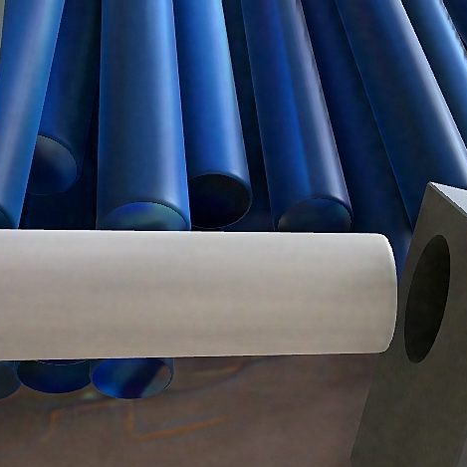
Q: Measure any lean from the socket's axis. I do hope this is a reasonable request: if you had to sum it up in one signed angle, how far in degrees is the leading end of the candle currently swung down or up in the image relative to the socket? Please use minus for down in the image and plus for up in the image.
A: +11°

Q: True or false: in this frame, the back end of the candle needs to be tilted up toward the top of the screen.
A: True

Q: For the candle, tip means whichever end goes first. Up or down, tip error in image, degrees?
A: Up 11°
